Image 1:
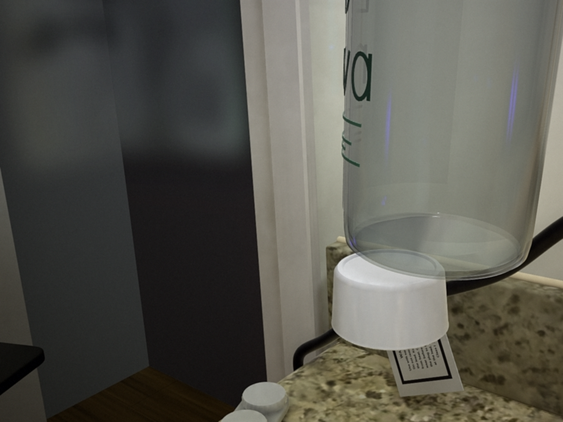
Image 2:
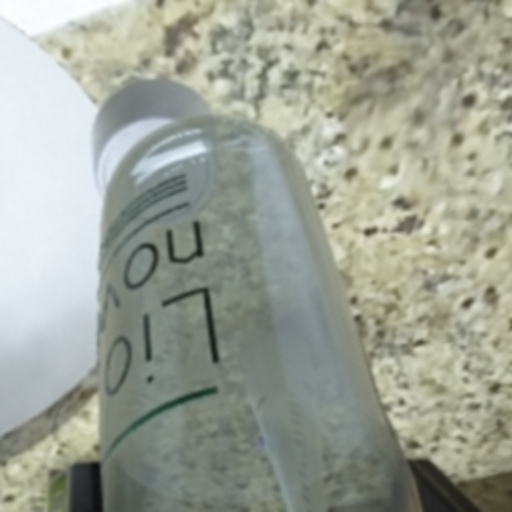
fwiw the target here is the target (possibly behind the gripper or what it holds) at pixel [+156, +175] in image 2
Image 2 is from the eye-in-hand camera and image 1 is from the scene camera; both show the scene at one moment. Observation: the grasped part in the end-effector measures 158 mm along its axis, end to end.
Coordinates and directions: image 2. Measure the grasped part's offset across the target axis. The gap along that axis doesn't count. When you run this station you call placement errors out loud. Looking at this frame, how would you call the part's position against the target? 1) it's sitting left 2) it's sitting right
2

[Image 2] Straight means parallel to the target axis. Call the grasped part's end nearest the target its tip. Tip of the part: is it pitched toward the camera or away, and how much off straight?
Toward, 4°

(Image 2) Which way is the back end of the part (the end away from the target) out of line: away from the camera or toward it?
Away from the camera

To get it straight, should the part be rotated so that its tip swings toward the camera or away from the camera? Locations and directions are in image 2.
Away from the camera

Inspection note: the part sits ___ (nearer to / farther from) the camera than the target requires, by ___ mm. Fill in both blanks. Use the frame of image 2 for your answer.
Farther from, 7.7 mm

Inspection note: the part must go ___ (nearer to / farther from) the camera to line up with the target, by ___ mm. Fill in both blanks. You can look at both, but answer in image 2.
Nearer to, 7.7 mm

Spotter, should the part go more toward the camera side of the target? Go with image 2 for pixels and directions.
Yes
